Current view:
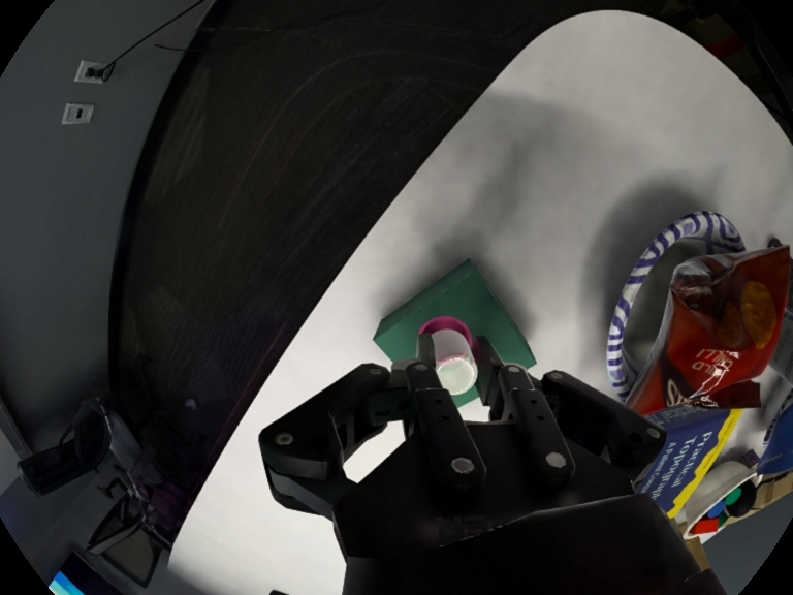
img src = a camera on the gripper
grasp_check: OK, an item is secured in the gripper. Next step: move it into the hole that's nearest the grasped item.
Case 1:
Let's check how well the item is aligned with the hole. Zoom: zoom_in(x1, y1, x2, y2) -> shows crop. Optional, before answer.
zoom_in(400, 290, 540, 430)
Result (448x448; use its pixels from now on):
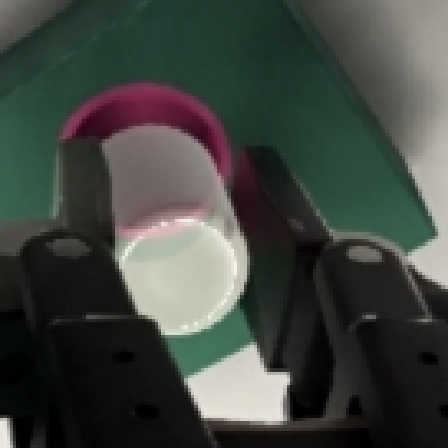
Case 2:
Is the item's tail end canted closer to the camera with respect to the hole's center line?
yes
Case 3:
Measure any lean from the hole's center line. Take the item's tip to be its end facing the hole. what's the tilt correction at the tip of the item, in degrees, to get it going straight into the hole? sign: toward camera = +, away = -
+11°
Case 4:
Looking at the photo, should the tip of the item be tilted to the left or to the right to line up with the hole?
To the right.
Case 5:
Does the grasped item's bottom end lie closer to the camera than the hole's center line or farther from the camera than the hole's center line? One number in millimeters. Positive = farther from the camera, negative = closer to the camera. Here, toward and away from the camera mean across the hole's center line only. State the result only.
4
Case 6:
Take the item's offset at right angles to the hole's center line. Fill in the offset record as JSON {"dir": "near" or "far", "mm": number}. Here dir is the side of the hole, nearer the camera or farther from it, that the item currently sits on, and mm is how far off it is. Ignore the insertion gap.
{"dir": "far", "mm": 4}
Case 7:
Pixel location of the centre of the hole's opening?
[143, 164]
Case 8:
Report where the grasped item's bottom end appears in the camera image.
[148, 194]
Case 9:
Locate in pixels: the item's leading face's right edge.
[219, 190]
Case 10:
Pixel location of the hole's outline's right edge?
[220, 163]
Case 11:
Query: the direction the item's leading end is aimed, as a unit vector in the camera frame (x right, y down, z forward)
[0.02, -0.18, 0.98]
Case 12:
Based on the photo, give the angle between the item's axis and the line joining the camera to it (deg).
21
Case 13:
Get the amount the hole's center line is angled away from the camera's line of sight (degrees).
29
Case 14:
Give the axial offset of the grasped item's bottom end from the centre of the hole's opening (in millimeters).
4
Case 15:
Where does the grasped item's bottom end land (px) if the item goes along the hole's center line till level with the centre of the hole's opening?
[148, 184]
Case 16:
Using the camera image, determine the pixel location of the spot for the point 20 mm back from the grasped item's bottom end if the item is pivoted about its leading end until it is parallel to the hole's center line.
[148, 256]
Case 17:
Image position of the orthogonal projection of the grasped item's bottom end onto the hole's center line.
[143, 174]
